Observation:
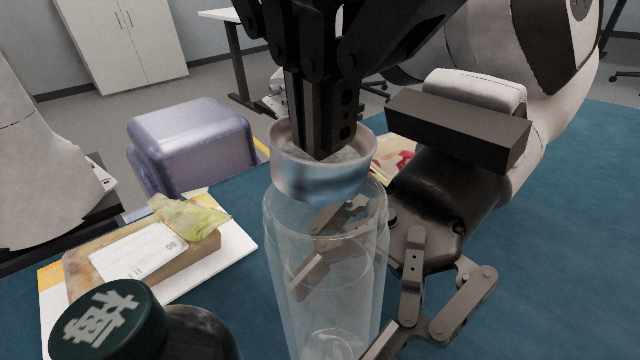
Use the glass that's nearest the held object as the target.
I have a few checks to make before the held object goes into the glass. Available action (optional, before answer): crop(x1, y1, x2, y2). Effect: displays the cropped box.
crop(260, 90, 440, 270)
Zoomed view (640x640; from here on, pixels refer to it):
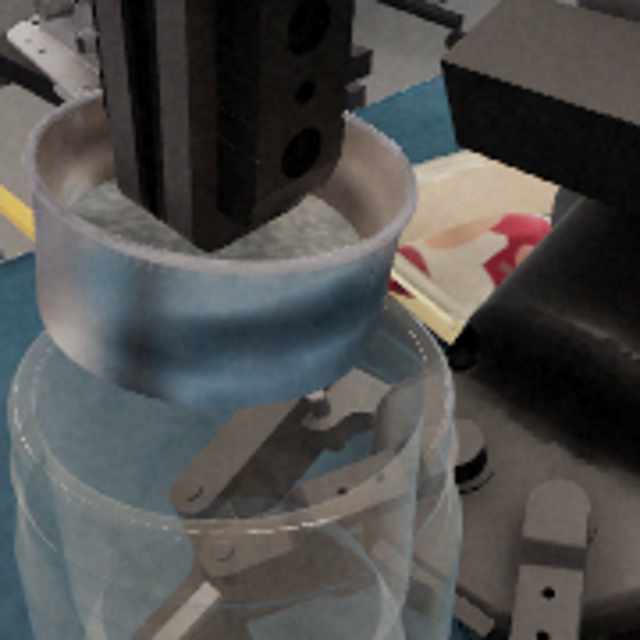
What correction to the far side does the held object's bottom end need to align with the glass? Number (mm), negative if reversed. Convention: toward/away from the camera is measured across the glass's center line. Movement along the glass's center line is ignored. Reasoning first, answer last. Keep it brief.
Bottom at (207, 298), glass at (228, 374)
Gap along the axis ≈ 7.8 mm
Pushed straight in, it lands at (210, 342)
Its miss has a component of 33.1 px to the far side
Scale that way ≈ 4.33 px/mm
Offset = 33.1 / 4.33 = 7.6 mm
=> -7.6
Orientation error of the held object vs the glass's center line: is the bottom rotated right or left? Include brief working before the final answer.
Bottom at (207, 298)
10 mm back along its center line: (214, 237)
If it were straight, that would be at (203, 237)
The difference has a component of 10.6 px right
At about 7.4 px/mm, that's 10.6 / 7.4 = 1.4 mm
Its rear end leans asin(1.4 / 10) = 8° that way, so its bottom points left
=> Left
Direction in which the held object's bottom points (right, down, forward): [-0.09, 0.81, 0.58]
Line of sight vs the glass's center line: 51°
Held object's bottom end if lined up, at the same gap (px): (226, 329)
